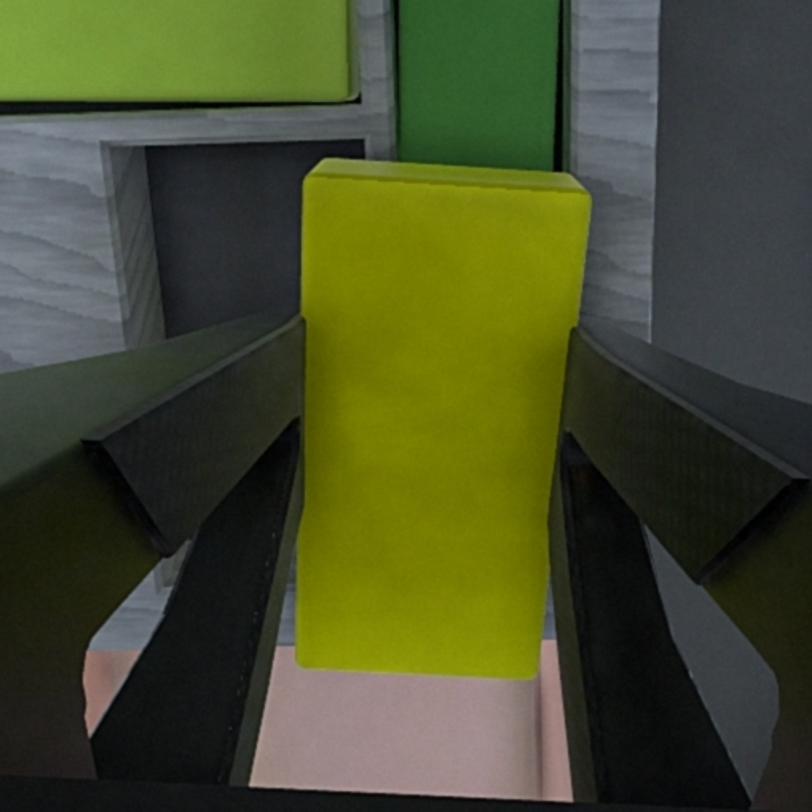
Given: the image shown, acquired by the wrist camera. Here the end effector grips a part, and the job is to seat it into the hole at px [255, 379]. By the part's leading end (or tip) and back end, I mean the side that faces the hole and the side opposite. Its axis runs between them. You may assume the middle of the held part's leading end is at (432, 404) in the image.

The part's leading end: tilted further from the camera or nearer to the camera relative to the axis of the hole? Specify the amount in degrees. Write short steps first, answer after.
Leading end at (432, 404)
10 mm back along its center line: (431, 440)
If it were straight, that would be at (430, 437)
The difference has a component of 3.4 px further from the camera
At about 8.5 px/mm, that's 3.4 / 8.5 = 0.4 mm
Its back end leans asin(0.4 / 10) = 2° that way, so its leading end points nearer to the camera
So: nearer, 2 degrees
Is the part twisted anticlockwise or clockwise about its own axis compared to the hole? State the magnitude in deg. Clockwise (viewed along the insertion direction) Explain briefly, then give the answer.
Across its leading end, its midline runs from (313, 397) to (549, 411)
Matched to the hole, that would run from (314, 408) to (550, 401)
So it's rolled about 5° clockwise
So: clockwise, 5 degrees
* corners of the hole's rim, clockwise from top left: (101, 143), (367, 134), (390, 587), (158, 593)
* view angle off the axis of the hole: 23 degrees
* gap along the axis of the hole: 7.8 mm
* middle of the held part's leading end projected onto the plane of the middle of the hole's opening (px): (433, 382)
